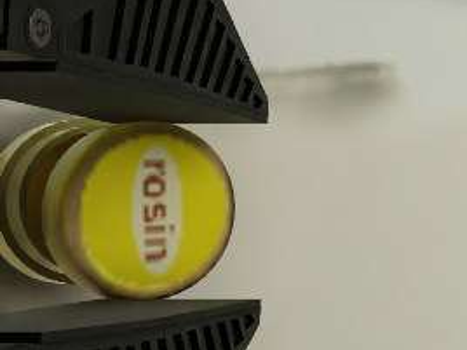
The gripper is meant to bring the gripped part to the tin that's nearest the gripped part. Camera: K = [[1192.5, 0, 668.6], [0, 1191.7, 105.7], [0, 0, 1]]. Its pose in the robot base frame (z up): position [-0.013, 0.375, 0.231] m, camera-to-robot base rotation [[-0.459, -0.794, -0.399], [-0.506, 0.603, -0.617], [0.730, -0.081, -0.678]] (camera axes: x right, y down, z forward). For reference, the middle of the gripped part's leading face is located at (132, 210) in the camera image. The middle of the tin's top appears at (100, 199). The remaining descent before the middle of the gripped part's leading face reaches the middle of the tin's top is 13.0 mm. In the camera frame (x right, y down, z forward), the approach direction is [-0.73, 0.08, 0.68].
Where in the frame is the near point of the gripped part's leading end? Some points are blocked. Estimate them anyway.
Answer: (41, 216)
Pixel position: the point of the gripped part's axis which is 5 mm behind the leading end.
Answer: (147, 210)
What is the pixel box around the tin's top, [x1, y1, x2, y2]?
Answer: [18, 124, 175, 275]
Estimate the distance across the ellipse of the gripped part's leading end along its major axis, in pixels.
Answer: 178 px
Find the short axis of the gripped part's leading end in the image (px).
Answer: 170 px
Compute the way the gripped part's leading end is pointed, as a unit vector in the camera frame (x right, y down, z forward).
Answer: [-0.77, 0.06, 0.63]
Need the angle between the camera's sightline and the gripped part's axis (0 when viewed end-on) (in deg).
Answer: 26°
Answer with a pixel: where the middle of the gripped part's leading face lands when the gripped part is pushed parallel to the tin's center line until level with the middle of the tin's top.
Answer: (101, 212)
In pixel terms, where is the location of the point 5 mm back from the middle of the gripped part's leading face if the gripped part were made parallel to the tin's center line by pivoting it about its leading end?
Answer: (145, 209)
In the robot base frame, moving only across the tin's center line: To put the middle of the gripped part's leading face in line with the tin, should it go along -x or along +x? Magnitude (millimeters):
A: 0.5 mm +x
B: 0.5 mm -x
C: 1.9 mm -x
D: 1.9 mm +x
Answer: D
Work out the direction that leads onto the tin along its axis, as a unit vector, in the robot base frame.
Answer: [0.00, 0.00, -1.00]
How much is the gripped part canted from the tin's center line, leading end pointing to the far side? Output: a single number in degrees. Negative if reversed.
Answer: -3
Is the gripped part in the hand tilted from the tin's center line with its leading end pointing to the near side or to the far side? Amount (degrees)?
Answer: Near side, 3°
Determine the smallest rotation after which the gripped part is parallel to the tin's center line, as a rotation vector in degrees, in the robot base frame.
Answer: [-2, 3, 0]
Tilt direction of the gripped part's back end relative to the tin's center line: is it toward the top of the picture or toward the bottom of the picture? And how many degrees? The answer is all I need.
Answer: Down, 1°
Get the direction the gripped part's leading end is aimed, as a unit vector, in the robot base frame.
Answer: [0.05, 0.04, -1.00]
